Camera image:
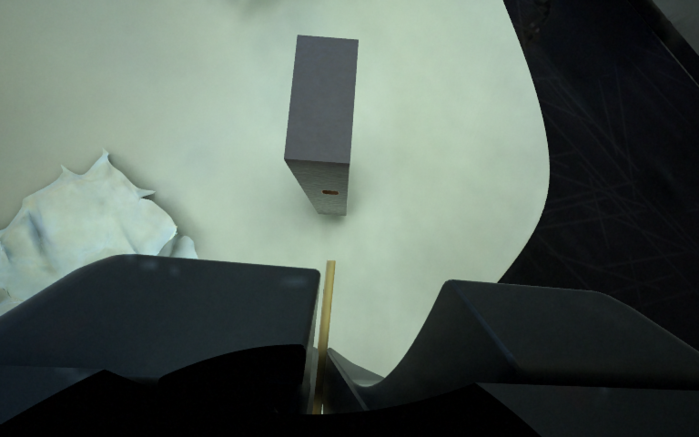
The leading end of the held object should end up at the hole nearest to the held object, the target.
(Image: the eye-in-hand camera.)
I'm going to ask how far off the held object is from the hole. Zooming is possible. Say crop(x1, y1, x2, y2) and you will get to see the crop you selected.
crop(240, 170, 390, 320)
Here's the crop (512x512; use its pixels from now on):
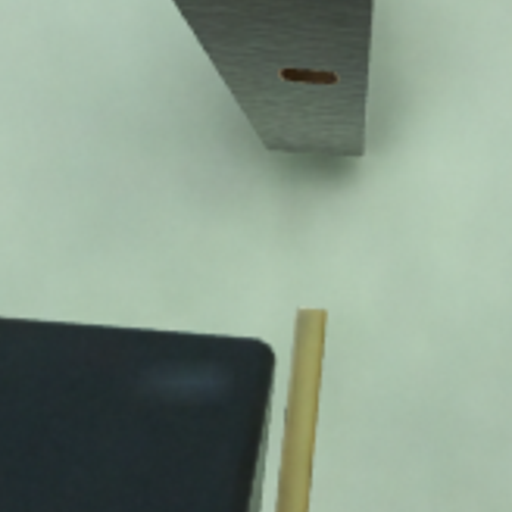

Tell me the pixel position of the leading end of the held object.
[311, 308]

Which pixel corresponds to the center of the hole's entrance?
[309, 76]

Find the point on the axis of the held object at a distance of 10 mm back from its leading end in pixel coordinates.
[304, 384]

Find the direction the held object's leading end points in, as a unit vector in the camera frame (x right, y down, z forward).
[0.09, -0.99, 0.12]

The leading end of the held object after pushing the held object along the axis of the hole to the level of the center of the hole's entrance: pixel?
[329, 83]

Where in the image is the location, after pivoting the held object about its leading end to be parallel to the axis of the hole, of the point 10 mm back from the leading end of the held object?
[305, 384]

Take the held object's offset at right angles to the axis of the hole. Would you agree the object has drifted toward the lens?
No

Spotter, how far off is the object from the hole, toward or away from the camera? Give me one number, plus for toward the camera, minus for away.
-2.9 mm

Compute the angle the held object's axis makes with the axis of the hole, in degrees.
2
